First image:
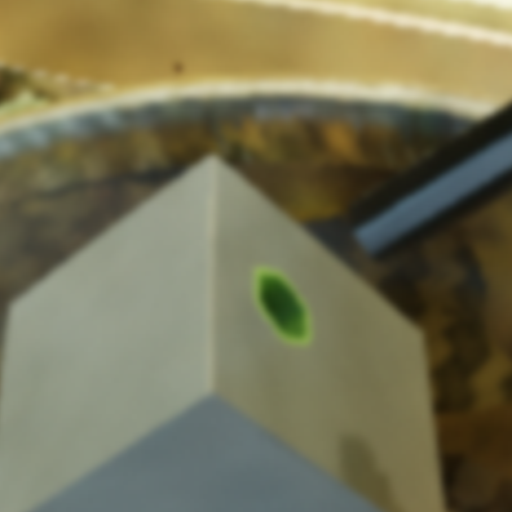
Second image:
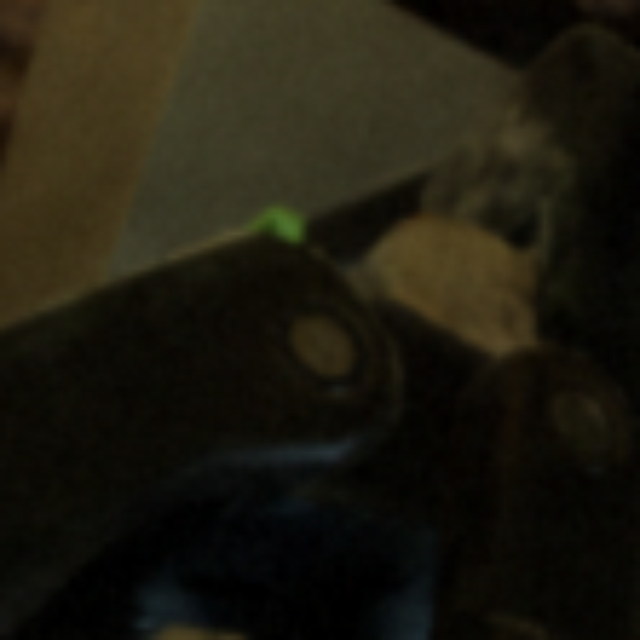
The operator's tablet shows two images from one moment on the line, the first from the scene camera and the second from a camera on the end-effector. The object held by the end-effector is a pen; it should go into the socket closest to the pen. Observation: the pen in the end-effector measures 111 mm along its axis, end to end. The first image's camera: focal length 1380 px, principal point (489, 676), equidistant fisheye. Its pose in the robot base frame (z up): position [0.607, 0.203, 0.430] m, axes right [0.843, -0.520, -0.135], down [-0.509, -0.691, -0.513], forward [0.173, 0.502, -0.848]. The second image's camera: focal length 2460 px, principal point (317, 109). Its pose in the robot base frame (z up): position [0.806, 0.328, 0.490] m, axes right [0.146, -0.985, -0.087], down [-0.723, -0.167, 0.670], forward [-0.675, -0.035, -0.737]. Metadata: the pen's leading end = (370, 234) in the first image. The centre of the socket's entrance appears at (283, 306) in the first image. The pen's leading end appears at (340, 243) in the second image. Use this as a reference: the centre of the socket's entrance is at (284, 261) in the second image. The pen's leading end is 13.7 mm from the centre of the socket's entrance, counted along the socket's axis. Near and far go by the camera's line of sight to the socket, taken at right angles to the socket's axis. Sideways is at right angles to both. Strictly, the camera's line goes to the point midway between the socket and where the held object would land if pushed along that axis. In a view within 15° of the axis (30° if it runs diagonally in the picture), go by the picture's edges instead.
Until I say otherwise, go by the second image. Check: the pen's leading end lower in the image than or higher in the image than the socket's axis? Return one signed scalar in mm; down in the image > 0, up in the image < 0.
0
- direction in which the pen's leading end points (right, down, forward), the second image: [-0.45, 0.22, 0.86]
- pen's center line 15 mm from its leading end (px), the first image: (482, 164)
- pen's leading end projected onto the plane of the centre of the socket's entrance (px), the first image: (276, 294)
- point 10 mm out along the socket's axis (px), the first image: (351, 263)
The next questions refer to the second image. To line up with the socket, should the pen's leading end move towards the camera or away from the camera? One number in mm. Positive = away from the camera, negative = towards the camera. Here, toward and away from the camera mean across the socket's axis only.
2
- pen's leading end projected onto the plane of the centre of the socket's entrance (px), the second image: (271, 267)
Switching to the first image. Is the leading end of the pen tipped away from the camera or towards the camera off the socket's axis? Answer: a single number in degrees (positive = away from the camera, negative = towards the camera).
-1
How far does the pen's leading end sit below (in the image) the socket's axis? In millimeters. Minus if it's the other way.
-2
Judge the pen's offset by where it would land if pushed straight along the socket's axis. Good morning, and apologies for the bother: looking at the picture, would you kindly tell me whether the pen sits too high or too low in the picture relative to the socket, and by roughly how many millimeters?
Too high, by 2 mm
